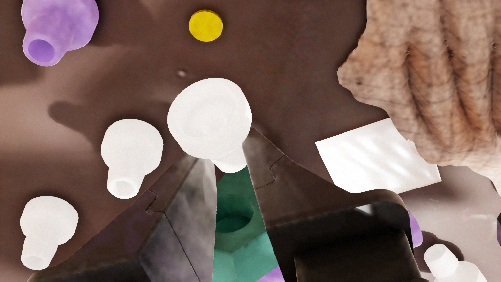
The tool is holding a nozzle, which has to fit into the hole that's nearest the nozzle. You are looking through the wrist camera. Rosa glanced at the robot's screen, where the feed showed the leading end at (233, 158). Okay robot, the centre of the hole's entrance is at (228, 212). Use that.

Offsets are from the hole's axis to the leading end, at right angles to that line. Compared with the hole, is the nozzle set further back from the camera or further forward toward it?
Further forward
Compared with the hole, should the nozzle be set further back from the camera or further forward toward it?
Further back
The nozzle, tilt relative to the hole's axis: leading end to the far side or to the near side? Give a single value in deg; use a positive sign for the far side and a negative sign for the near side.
13
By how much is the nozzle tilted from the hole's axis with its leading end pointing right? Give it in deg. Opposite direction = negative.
11
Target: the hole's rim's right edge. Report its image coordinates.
(253, 206)
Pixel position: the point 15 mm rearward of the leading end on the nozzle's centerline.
(219, 133)
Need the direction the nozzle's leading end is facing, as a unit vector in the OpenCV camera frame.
[0.28, 0.54, 0.79]
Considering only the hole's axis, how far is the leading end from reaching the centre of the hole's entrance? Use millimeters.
31.2 mm
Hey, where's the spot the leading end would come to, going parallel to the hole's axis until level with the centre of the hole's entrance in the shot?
(247, 220)
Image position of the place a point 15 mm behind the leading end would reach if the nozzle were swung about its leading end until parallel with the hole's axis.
(226, 123)
